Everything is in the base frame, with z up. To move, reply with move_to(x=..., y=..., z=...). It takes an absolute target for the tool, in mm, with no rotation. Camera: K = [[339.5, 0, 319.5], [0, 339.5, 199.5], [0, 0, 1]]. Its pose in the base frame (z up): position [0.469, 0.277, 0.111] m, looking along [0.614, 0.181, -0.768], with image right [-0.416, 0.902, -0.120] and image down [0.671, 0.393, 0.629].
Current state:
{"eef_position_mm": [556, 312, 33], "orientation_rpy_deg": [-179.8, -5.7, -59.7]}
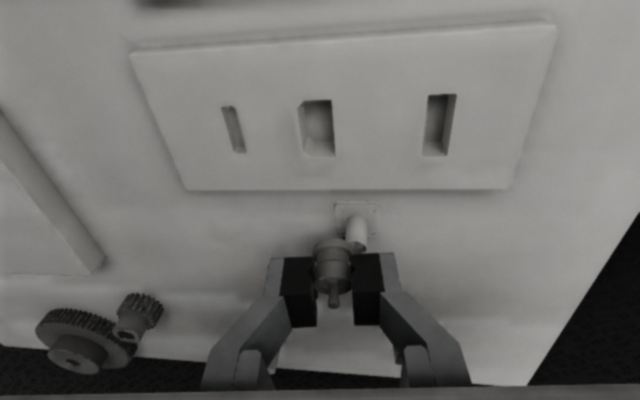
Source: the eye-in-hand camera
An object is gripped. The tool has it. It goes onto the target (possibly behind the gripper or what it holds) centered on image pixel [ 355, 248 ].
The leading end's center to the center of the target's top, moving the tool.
move_to(x=555, y=321, z=29)
